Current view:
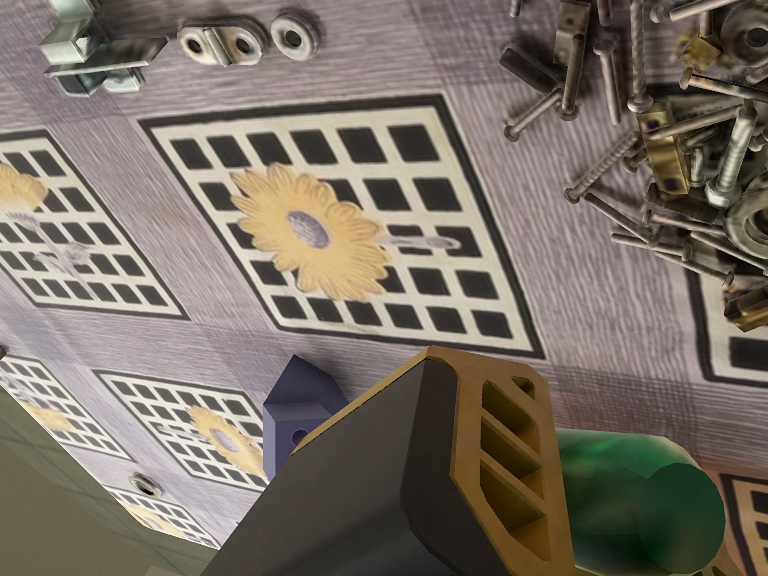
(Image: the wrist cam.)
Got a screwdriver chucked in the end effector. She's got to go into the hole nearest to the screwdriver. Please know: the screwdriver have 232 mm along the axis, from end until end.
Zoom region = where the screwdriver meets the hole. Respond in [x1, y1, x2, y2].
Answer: [220, 400, 320, 500]
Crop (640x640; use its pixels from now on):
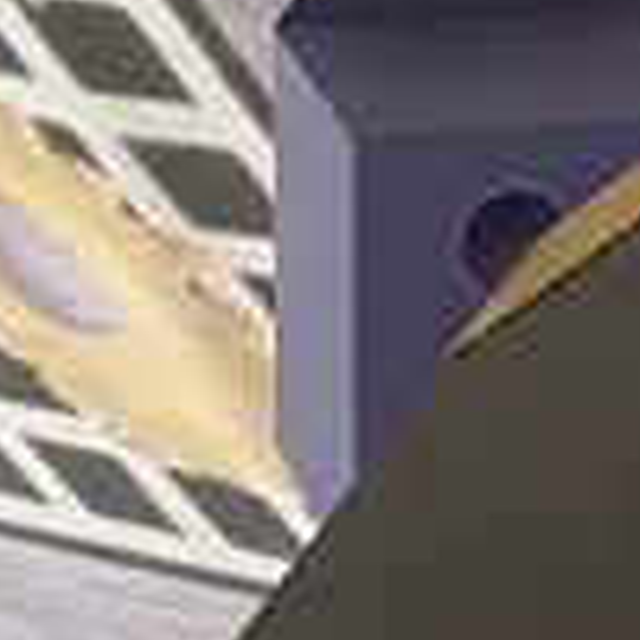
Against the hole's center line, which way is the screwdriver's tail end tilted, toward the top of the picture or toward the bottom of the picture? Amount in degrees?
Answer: Hard to tell from this view: probably between 32° up and 17° down. A closer look or another angle would help.
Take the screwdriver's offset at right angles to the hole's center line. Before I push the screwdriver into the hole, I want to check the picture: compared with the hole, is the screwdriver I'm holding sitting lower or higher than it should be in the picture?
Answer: higher
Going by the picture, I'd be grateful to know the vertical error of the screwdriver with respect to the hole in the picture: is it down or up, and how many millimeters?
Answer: Up, 4 mm
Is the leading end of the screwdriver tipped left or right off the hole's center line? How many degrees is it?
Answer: Unclear from this view: probably between 42° left and 7° right. I'd look again from closer, or from another side.
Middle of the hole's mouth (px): (516, 244)
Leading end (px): (550, 250)
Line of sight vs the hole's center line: 18°
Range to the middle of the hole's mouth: 36.0 cm
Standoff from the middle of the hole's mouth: 17 mm
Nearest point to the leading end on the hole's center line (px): (566, 309)
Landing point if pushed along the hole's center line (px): (500, 187)
